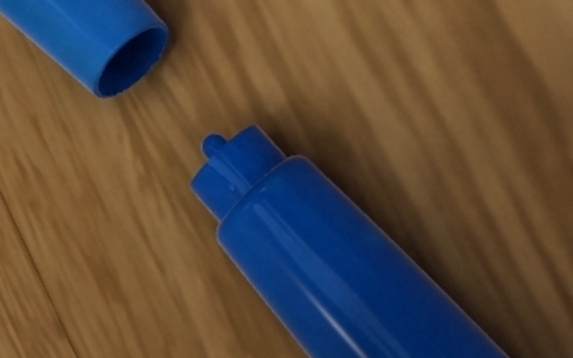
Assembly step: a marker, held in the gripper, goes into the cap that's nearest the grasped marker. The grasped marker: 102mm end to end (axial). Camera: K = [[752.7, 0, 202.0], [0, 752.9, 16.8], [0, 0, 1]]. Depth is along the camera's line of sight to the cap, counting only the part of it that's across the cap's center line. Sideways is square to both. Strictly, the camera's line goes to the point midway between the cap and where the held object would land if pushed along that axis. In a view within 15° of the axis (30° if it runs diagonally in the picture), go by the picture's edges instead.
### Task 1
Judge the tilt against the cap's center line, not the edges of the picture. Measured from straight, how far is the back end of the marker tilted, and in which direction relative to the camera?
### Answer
2°, away from the camera
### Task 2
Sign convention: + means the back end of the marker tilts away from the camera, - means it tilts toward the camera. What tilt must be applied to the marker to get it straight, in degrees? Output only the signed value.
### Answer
-2
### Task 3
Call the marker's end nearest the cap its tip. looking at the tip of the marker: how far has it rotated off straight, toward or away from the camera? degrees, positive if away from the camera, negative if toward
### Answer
-2°
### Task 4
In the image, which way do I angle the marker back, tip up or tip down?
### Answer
Tip down
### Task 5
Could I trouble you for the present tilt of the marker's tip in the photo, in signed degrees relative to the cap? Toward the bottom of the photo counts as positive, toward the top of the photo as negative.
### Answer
-3°
